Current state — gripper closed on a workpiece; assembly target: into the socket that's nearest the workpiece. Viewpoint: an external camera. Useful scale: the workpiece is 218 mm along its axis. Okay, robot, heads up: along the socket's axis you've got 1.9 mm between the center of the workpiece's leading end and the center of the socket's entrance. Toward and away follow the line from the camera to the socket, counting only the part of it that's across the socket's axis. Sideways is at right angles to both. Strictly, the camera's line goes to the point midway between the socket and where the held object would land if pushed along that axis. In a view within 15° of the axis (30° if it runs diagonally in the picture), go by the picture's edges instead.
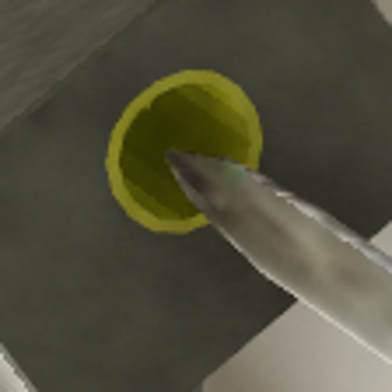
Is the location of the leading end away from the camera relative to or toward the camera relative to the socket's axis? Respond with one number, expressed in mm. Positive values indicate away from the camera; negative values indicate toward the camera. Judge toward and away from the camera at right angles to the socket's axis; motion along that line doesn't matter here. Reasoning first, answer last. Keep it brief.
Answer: Leading end at (167, 154), socket at (185, 152)
Gap along the axis ≈ 1.9 mm
Pushed straight in, it lands at (155, 145)
Its miss has a component of 27.7 px toward the camera
Scale that way ≈ 12.73 px/mm
Offset = 27.7 / 12.73 = 2.2 mm
Final answer: -2.2
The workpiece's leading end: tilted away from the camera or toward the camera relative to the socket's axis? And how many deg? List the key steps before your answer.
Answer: Leading end at (167, 154)
20 mm back along its center line: (326, 265)
If it were straight, that would be at (305, 252)
The difference has a component of 26.4 px away from the camera
At about 12.98 px/mm, that's 26.4 / 12.98 = 2.0 mm
Its rear end leans asin(2.0 / 20) = 6° that way, so its leading end points toward the camera
Final answer: Toward, 6°
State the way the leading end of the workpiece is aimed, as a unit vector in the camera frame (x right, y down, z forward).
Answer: [-0.60, -0.38, 0.70]
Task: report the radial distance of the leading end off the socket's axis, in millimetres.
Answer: 2.3 mm
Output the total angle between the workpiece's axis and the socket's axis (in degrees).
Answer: 6°
